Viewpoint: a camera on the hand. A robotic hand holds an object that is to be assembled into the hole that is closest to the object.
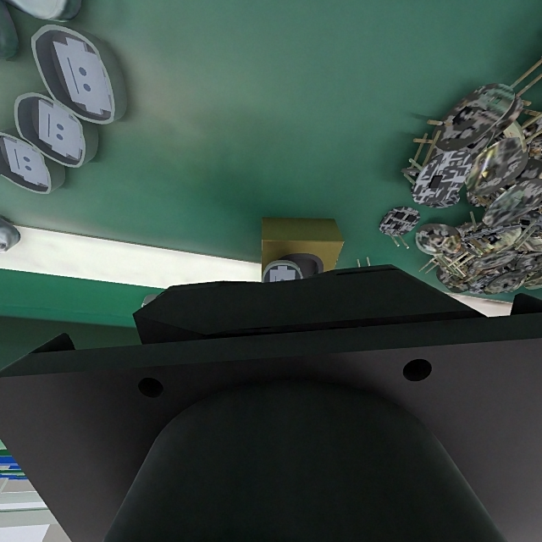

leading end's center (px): (282, 281)
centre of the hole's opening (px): (297, 274)
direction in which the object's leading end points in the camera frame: [0.04, -0.25, 0.97]
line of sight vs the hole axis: 48°
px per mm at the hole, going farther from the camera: 1.0
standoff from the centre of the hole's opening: 9.7 mm
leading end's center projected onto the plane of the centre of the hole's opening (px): (281, 270)
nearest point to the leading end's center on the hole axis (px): (298, 285)

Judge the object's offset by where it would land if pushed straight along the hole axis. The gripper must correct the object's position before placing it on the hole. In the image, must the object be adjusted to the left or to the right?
To the right

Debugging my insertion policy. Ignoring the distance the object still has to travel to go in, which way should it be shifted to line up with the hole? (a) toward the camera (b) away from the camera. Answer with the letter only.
b

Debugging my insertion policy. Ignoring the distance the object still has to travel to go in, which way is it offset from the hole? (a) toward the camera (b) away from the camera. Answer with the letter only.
a

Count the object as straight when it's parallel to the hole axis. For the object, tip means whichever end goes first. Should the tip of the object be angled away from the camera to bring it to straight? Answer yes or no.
no

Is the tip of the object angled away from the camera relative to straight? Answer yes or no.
yes
